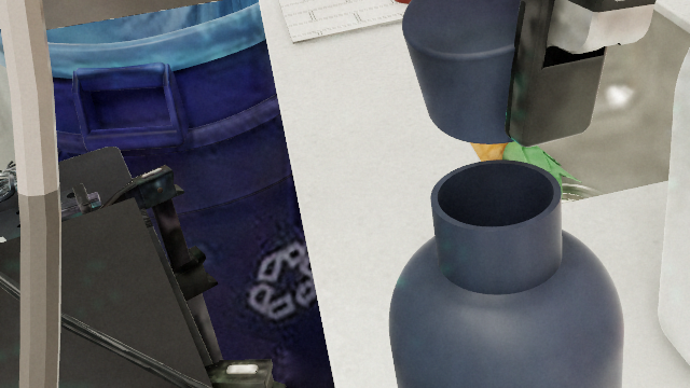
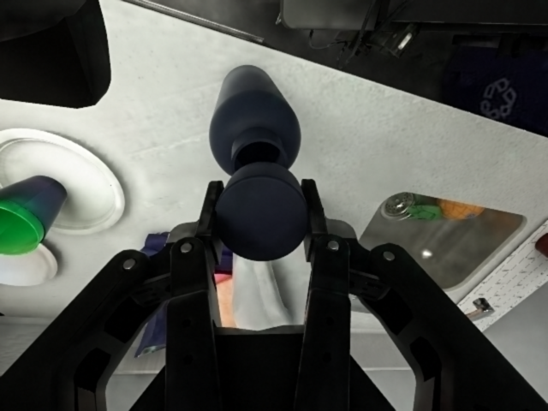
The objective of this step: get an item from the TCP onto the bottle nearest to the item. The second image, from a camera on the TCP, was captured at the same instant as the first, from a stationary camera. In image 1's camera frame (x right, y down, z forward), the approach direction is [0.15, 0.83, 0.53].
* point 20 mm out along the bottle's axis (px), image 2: x=262, y=181
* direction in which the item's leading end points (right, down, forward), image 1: [0.31, 0.68, 0.66]

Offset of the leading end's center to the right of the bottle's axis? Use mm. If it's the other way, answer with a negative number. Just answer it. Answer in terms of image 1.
4.6
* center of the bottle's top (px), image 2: x=260, y=166
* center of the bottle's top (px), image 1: x=494, y=193
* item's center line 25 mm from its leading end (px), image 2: x=262, y=219
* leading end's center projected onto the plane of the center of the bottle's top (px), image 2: x=259, y=173

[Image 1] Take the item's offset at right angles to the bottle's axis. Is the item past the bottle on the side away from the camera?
Yes

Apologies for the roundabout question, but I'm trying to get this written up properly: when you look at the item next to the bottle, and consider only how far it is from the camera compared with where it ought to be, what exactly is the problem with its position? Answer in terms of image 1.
It's too far from the camera
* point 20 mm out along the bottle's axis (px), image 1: x=490, y=131
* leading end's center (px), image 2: x=263, y=199
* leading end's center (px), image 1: x=505, y=91

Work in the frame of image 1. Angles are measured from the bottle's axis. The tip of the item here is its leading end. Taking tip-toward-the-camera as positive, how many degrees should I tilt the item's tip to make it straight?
12 degrees

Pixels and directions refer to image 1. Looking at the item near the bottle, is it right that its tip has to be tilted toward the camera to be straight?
Yes
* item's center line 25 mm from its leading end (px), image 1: x=488, y=12
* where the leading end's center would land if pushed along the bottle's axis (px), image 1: x=510, y=187

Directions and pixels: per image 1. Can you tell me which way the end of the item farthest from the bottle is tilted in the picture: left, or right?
Left
